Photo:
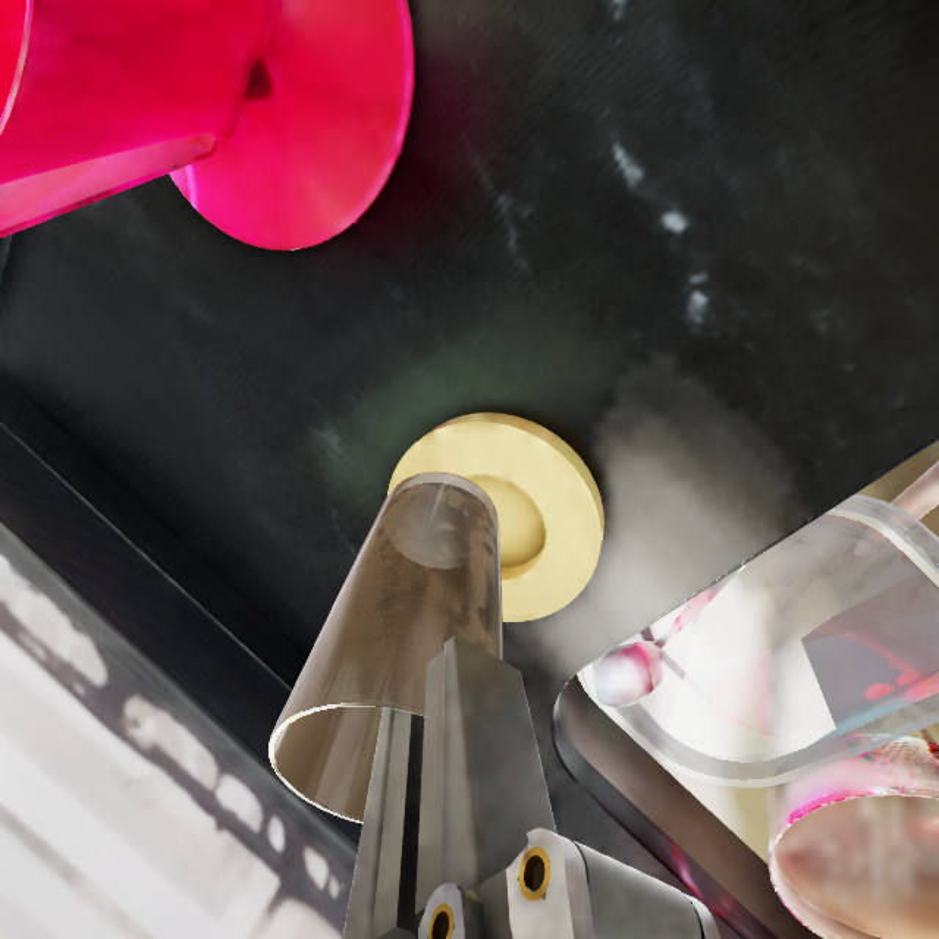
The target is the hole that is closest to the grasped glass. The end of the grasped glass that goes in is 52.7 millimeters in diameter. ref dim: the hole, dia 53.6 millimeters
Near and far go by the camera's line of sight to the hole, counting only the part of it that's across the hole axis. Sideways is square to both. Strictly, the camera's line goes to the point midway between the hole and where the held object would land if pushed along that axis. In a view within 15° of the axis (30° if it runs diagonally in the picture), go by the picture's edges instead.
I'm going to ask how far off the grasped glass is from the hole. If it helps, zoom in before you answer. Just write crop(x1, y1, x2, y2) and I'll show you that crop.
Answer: crop(260, 340, 670, 750)
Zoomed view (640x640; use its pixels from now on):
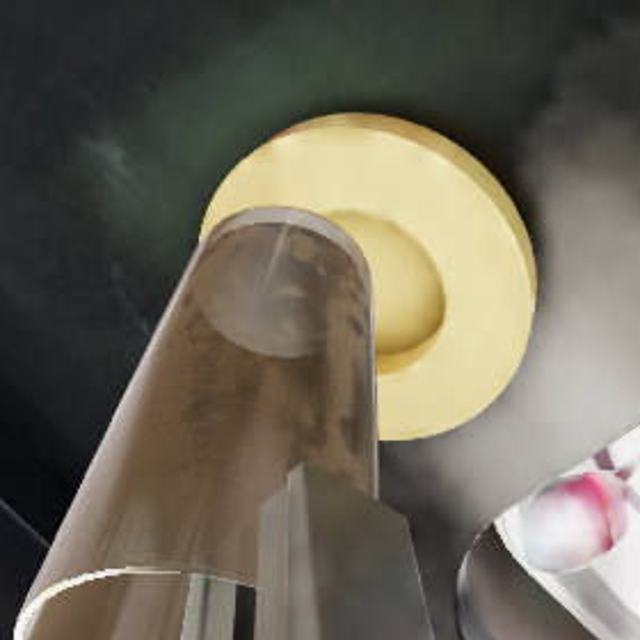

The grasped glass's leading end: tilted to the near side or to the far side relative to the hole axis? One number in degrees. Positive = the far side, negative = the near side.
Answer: -3

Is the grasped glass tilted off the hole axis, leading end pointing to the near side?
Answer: Yes

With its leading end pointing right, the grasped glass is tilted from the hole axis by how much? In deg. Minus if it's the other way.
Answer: -17
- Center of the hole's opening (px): (353, 295)
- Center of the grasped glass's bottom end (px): (282, 277)
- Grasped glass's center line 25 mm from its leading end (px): (270, 338)
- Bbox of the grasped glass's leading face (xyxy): [195, 202, 372, 344]
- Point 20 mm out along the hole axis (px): (332, 329)
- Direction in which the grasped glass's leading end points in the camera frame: [0.09, -0.55, 0.83]
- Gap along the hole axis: 8.6 mm
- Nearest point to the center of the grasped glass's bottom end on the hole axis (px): (345, 309)
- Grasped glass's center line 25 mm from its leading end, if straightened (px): (247, 320)
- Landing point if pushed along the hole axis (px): (293, 264)
